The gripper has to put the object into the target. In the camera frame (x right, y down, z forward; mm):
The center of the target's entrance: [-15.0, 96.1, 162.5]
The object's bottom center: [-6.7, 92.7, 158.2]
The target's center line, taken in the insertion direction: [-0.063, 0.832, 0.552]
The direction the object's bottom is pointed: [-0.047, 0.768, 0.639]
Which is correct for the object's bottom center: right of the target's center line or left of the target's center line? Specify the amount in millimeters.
Right, 7.9 mm
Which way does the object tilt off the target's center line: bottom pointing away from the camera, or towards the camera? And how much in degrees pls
Away, 6 degrees
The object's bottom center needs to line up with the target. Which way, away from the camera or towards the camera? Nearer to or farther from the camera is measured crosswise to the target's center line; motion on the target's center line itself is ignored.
Away
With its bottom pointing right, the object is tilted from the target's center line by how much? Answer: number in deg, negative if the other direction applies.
1
